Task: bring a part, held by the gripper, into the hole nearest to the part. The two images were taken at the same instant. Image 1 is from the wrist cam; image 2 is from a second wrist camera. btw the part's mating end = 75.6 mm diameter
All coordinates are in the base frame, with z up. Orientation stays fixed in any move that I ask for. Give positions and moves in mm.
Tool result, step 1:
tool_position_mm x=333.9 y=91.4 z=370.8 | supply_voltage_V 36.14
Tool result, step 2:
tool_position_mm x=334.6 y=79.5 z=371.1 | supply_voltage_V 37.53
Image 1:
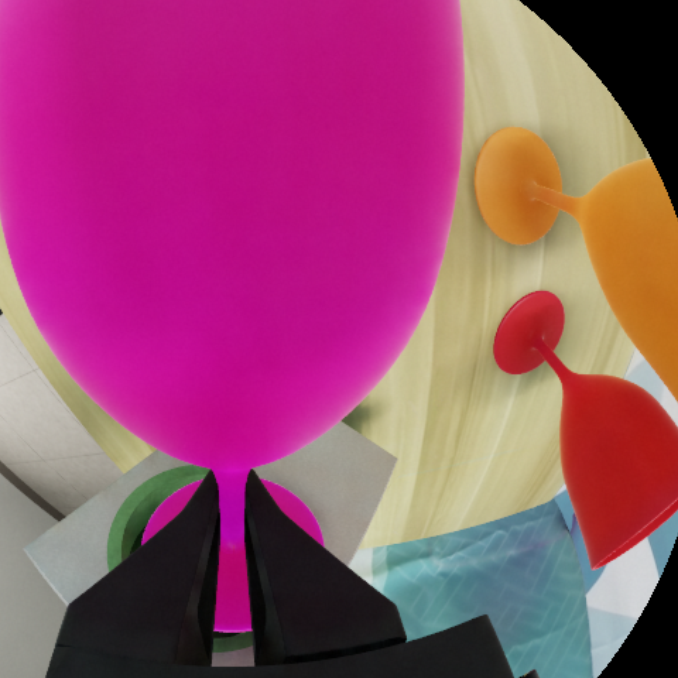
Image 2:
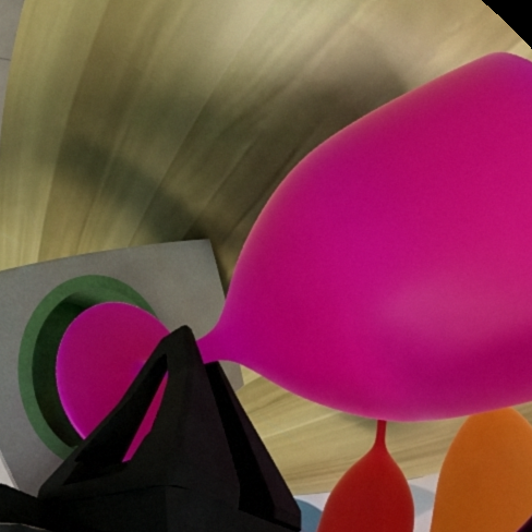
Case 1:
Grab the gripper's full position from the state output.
x=334.6 y=79.5 z=371.1

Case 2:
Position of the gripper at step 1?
x=333.9 y=91.4 z=370.8
